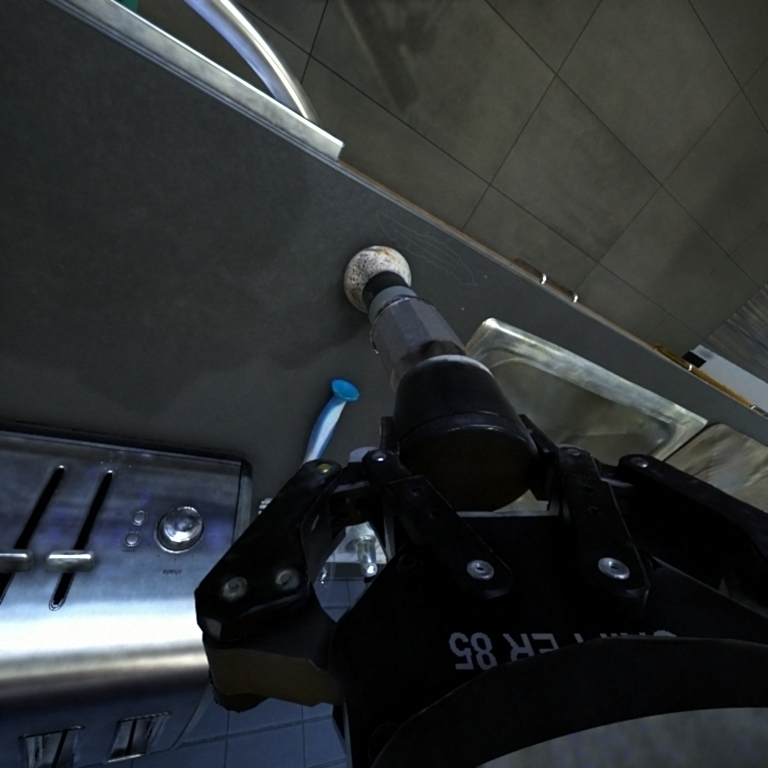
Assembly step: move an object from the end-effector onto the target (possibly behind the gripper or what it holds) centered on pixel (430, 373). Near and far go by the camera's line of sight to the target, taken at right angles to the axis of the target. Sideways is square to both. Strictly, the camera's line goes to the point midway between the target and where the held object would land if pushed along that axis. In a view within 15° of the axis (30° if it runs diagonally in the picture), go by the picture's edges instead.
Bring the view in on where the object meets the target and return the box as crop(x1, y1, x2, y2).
crop(290, 270, 540, 520)
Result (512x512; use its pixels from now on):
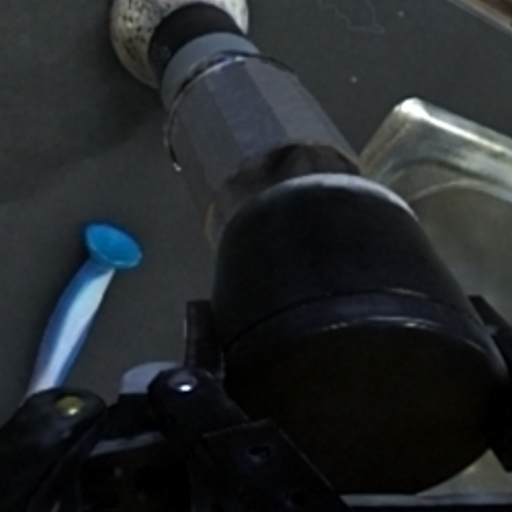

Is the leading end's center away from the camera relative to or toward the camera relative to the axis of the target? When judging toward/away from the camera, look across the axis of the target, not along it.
toward

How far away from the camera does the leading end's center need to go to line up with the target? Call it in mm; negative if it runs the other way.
9
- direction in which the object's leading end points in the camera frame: [0.00, -0.63, 0.78]
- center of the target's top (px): (288, 212)
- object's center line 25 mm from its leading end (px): (332, 329)
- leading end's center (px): (316, 255)
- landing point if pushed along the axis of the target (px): (279, 190)

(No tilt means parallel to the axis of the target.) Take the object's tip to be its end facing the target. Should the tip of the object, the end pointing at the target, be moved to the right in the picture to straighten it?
No

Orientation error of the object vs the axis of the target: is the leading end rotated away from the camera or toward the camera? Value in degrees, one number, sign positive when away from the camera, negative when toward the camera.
6

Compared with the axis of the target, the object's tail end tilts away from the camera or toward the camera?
toward
